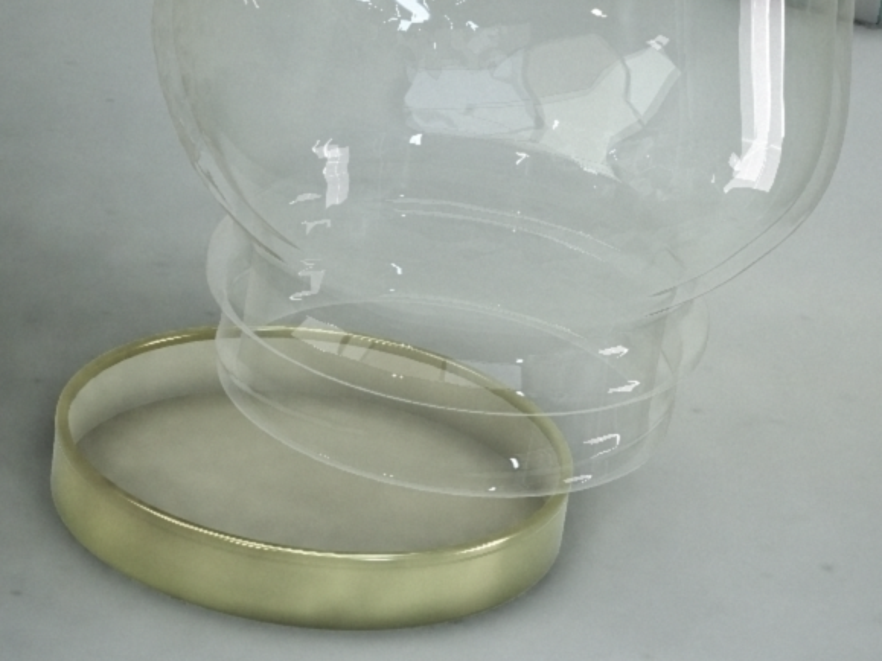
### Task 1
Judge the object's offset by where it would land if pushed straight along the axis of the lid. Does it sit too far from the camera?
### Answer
Yes.
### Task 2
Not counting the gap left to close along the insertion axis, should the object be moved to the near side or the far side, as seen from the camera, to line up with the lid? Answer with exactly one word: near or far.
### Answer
near
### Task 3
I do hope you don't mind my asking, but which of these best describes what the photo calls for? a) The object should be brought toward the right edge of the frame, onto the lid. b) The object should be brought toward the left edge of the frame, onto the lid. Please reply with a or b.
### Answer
b
